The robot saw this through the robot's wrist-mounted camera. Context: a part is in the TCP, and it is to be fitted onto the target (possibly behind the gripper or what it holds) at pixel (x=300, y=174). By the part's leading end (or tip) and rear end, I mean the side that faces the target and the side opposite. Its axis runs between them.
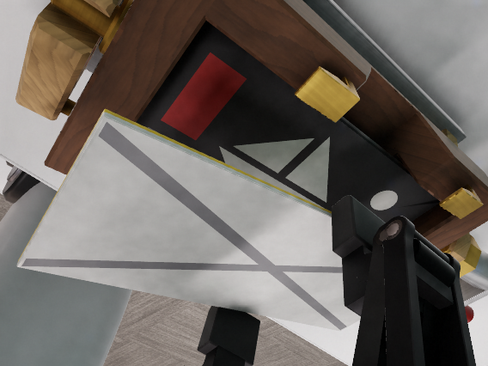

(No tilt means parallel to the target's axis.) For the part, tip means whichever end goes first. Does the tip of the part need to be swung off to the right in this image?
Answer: Yes.
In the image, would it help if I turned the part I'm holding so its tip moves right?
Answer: Yes
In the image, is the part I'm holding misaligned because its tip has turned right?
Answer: No
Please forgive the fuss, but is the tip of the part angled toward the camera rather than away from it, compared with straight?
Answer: Yes
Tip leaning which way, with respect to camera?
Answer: Toward the camera.
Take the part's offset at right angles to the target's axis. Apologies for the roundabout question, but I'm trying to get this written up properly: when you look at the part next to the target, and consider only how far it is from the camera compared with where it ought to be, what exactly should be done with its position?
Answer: Move it farther from the camera
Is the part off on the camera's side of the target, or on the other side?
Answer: the camera's side
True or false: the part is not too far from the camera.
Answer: True
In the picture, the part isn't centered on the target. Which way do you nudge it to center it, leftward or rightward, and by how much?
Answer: Rightward, 15.4 mm
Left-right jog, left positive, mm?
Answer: -15.4 mm
